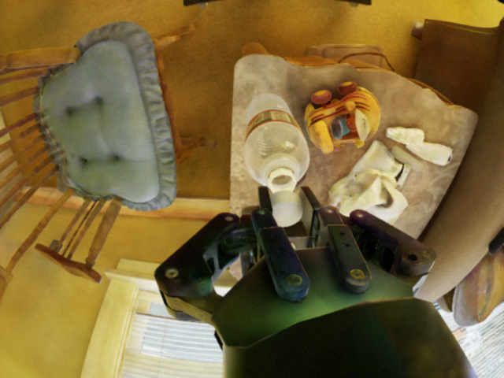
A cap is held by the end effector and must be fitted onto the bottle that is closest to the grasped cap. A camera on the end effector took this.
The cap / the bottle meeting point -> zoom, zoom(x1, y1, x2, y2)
zoom(220, 140, 320, 240)
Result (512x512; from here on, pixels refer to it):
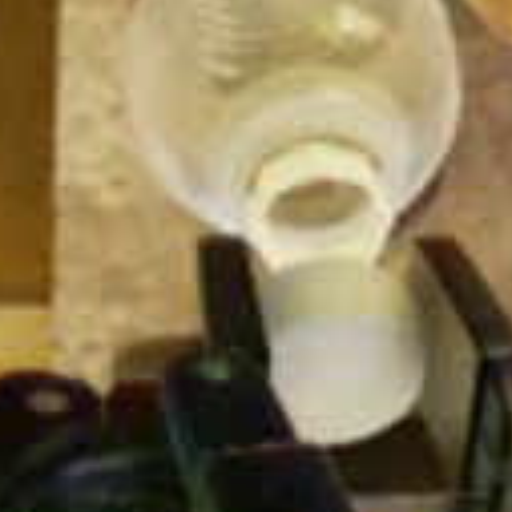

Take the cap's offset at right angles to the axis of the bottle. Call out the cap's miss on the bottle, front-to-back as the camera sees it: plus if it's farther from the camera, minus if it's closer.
+5.6 mm

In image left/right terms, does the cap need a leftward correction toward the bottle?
No
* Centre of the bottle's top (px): [322, 228]
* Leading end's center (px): [324, 332]
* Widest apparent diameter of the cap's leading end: 189 px
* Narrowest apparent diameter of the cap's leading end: 143 px
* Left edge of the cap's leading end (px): [231, 350]
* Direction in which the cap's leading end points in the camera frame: [-0.02, -0.58, 0.82]
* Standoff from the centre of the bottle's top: 18.1 mm
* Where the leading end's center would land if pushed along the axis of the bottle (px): [312, 258]
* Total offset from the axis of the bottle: 6.1 mm
